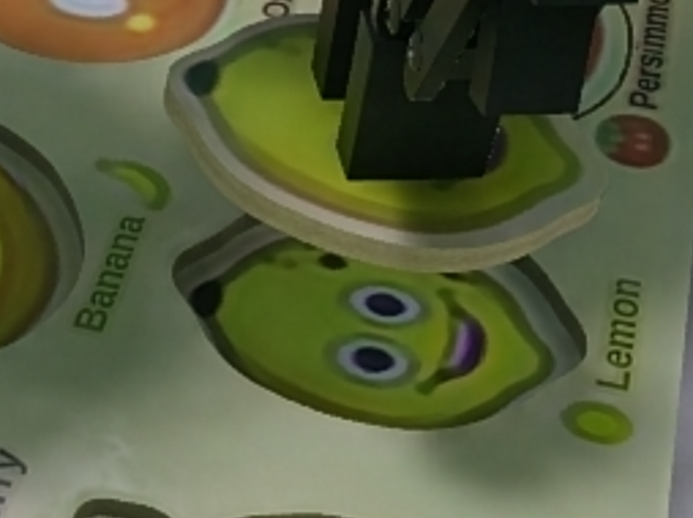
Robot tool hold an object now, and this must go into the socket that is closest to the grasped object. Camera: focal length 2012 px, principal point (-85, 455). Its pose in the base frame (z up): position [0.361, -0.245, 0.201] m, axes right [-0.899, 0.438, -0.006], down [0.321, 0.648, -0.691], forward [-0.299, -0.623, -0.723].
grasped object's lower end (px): (379, 146)
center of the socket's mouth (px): (377, 302)
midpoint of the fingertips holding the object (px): (395, 121)
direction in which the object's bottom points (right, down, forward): [-0.08, 0.68, 0.73]
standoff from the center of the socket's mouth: 30.6 mm
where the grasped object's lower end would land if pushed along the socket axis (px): (344, 318)

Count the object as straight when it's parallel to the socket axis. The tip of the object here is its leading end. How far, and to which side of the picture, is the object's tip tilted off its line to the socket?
4.9° to the left

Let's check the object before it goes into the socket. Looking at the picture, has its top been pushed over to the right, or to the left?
Right

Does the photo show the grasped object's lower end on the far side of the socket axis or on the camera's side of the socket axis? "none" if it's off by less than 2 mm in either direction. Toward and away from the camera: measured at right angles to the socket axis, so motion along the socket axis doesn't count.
camera's side

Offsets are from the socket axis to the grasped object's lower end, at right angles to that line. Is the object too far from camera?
No

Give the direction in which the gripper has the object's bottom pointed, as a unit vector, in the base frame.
[0.07, -0.05, -1.00]

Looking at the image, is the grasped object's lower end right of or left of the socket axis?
left

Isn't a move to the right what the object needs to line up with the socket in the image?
Yes

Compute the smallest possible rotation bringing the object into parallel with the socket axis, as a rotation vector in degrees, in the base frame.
[3, 4, 0]

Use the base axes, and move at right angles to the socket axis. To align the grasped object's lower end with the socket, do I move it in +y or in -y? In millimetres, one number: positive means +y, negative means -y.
-0.7
